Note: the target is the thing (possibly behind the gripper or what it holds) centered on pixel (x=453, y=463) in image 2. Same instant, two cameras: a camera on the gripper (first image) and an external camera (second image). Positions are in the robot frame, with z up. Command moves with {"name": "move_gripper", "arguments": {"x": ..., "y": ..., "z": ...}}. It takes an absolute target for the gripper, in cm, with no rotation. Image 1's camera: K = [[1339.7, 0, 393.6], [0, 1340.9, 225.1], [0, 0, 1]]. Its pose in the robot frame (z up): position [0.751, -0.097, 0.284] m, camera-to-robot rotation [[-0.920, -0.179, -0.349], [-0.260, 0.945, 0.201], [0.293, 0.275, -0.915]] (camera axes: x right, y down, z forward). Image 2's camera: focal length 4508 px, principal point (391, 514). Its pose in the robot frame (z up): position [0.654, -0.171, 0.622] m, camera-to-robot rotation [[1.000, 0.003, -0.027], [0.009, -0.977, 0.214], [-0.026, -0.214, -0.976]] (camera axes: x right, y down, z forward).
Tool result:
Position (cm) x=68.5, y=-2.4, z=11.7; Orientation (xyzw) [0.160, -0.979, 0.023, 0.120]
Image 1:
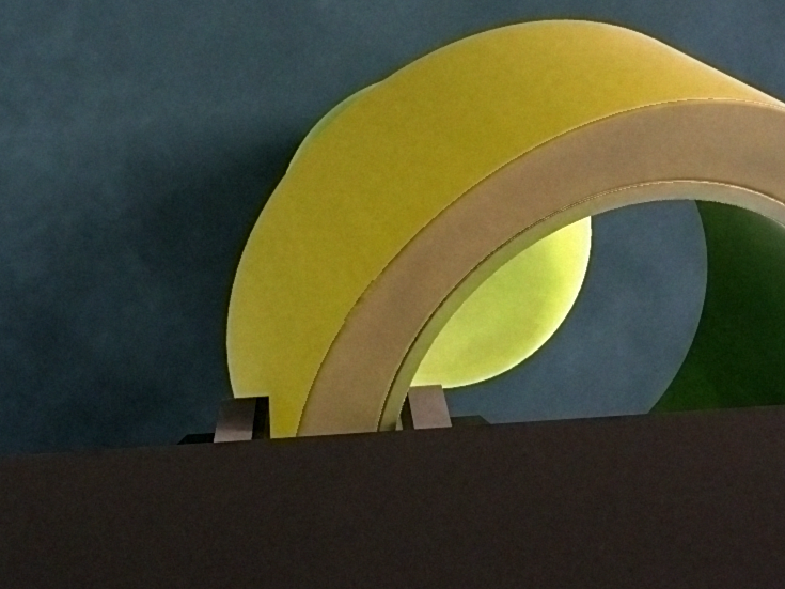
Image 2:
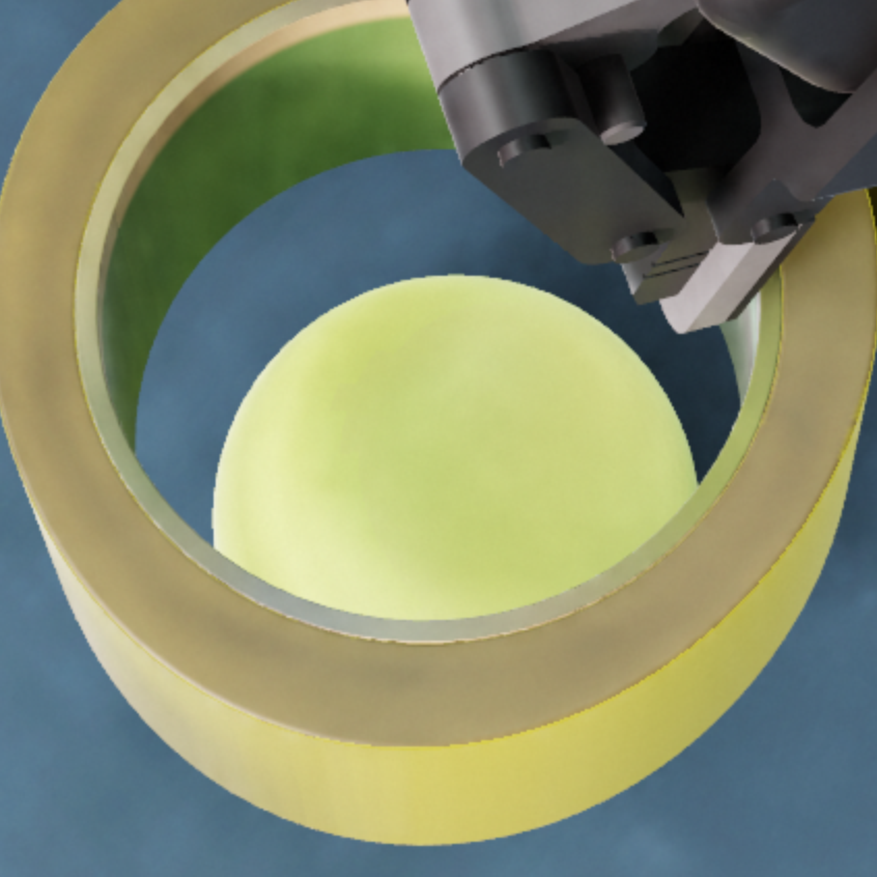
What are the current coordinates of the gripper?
x=68.5, y=-2.4, z=11.7
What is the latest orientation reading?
[0.160, -0.979, 0.023, 0.120]
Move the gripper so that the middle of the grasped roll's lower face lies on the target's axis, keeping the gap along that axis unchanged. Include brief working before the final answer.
Now at x=68.5, y=-2.4, z=11.7
Move by x=0.2, y=-0.1, z=0.0
x: 68.5 + 0.2 = 68.7
y: -2.4 - 0.1 = -2.5
z: 11.7 + 0.0 = 11.7
=> {"name": "move_gripper", "arguments": {"x": 68.7, "y": -2.5, "z": 11.7}}
